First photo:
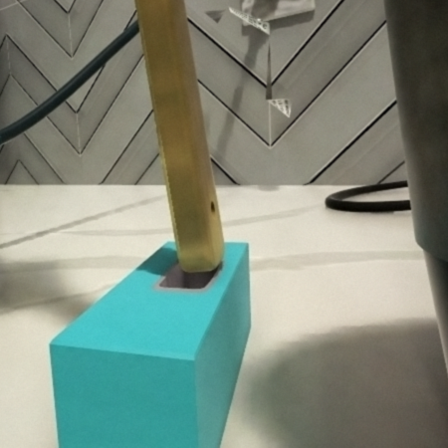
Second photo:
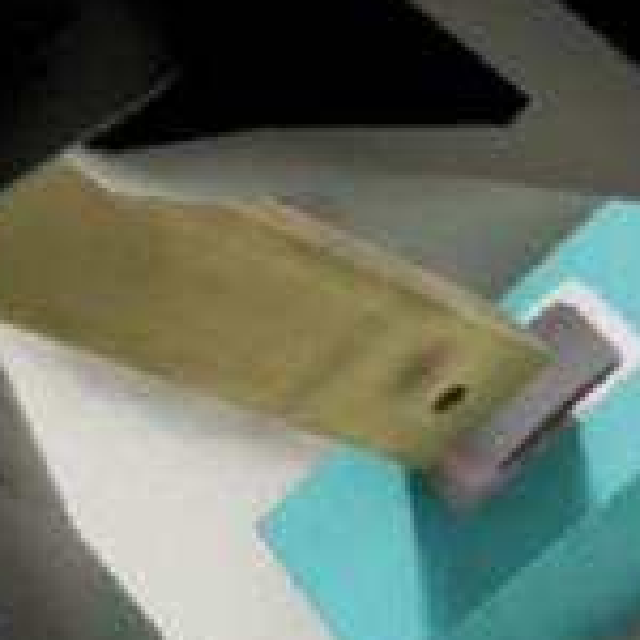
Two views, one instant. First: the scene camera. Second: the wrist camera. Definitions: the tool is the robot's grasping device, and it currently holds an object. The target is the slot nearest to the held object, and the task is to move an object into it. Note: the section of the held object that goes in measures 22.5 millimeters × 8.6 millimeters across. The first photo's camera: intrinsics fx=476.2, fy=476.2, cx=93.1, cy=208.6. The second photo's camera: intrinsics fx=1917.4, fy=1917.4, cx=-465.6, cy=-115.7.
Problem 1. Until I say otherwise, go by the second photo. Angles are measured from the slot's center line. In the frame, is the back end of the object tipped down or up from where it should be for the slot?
down

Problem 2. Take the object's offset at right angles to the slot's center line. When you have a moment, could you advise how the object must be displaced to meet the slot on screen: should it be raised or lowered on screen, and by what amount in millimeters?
Raised, 2.6 mm

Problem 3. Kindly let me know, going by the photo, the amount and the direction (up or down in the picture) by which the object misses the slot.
Down, 2.6 mm

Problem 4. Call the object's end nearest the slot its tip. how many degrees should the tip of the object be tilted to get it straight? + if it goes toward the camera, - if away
+6°

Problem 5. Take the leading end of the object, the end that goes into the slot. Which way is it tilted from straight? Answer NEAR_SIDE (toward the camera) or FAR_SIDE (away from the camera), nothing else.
FAR_SIDE

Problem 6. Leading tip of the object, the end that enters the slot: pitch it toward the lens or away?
Toward the lens

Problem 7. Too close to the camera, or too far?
Too far.

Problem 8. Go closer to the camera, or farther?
Closer.
